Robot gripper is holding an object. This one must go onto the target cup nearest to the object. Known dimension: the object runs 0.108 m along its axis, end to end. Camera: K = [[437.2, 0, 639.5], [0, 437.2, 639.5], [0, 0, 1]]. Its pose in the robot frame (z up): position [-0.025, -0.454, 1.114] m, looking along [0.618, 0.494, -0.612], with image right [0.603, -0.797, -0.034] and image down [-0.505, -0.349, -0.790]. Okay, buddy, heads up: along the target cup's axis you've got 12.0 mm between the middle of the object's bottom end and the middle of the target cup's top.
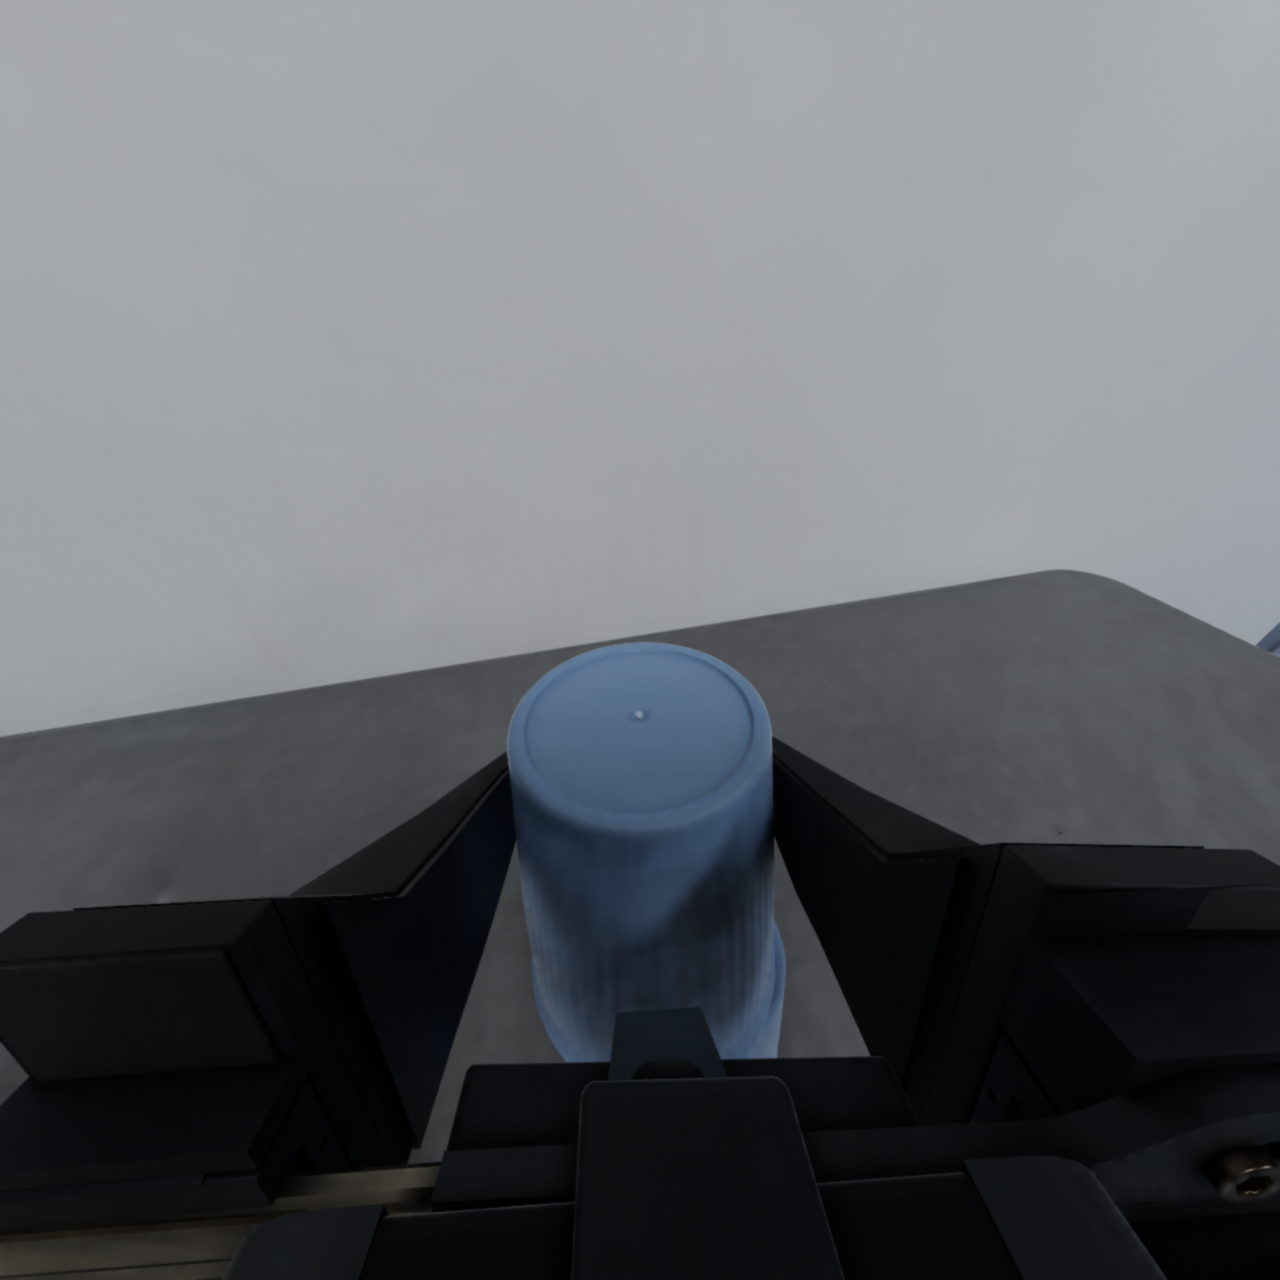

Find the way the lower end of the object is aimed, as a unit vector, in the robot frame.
[-0.05, -0.05, -1.00]
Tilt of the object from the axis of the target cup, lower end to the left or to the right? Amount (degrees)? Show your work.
Lower end at (652, 935)
50 mm back along its center line: (647, 857)
If it were straight, that would be at (649, 870)
The difference has a component of 3.4 px to the left
At about 3.45 px/mm, that's 3.4 / 3.45 = 1.0 mm
Its top leans asin(1.0 / 50) = 1° that way, so its lower end points to the right
So: 1 degree right
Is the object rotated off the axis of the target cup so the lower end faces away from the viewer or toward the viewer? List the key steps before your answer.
If it were straight, the object would be seen about 18° from end-on
It's seen about 22° from end-on
Its top leans 22 - 18 = 4° away from the viewer, so its lower end points toward the viewer
So: toward
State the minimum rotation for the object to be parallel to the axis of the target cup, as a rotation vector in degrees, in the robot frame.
[3, -3, 0]
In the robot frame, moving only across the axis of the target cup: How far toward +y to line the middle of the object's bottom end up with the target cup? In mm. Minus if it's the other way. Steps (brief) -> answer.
Move to the right ≈ 20.1 mm, along [0.48, -0.87, 0.00]
Move away from the viewer ≈ 3.6 mm, along [0.87, 0.48, 0.00]
y: 20.1 × -0.87 + 3.6 × 0.48 = -15.8 mm
So: -15.8
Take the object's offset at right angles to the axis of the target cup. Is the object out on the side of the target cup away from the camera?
No
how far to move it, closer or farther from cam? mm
farther, 3.6 mm
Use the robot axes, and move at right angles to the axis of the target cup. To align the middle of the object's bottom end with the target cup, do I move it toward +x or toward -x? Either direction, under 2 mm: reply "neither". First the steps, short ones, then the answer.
Move to the right ≈ 20.1 mm, along [0.48, -0.87, 0.00]
Move away from the viewer ≈ 3.6 mm, along [0.87, 0.48, 0.00]
x: 20.1 × 0.48 + 3.6 × 0.87 = 12.8 mm
So: +x
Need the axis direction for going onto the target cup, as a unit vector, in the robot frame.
[0.00, 0.00, -1.00]
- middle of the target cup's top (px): (707, 944)
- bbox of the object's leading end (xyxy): [532, 828, 773, 1104]
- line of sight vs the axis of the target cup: 18 degrees
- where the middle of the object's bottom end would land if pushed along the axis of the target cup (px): (652, 947)
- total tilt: 4 degrees
